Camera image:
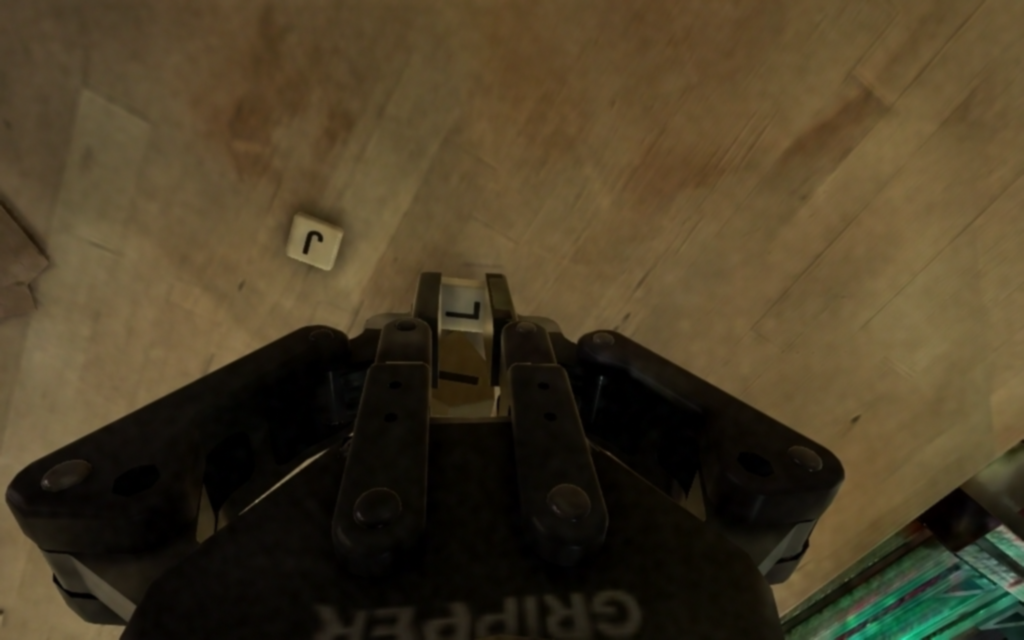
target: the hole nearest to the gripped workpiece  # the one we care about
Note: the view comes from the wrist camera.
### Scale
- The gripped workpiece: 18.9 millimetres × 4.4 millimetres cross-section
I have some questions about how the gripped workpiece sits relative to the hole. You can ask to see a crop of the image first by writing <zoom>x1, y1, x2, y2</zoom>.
<zoom>370, 230, 560, 420</zoom>
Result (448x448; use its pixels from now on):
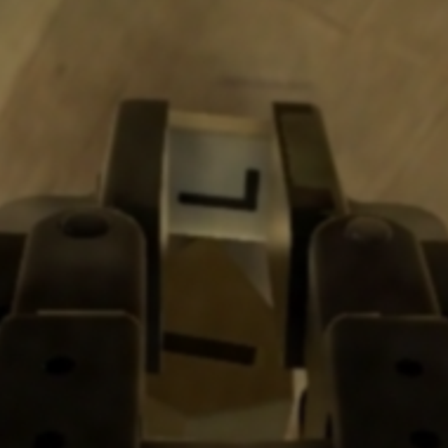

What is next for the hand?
Swing the gripped workpiece's back end 8 degrees right and 11 degrees away from the camera, pivoting on its leading end. Turn it 3 degrees counterclockwise, as seen from its back end. Move the gripped workpiece 4.8 mm away from the camera. Then push it straight in.

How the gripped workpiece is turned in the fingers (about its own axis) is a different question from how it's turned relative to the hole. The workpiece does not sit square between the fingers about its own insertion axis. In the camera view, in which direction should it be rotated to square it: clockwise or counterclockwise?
Counterclockwise

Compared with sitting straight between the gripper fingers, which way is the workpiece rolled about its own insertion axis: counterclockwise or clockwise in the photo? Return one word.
clockwise

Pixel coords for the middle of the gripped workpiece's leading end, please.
(220, 231)

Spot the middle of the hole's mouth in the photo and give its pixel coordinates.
(195, 346)

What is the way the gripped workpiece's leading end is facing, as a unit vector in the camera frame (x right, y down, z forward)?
[-0.09, 0.80, 0.59]

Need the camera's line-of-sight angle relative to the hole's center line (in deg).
57 degrees

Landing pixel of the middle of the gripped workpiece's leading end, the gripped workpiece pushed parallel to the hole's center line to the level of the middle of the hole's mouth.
(192, 362)

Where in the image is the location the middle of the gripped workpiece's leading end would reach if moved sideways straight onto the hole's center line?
(222, 217)

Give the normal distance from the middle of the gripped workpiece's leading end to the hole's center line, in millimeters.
4.8 mm
